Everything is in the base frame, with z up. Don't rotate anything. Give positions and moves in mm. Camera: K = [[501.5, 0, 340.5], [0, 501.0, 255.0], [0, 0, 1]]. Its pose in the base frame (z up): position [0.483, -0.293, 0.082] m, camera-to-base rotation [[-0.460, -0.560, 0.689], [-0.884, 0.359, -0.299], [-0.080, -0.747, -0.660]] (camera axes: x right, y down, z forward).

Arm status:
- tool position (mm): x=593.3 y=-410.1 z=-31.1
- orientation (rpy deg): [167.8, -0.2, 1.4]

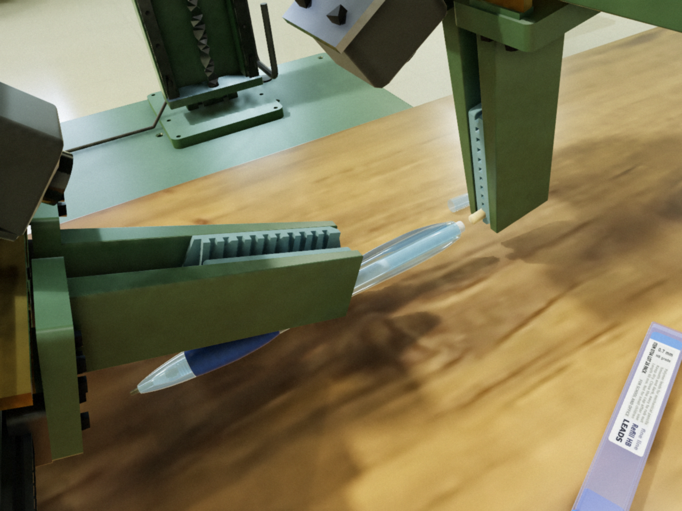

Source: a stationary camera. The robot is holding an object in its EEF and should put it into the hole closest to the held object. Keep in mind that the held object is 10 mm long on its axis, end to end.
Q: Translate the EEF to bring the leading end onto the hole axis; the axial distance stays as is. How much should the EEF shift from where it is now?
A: x=1.6 y=-0.2 z=-2.2
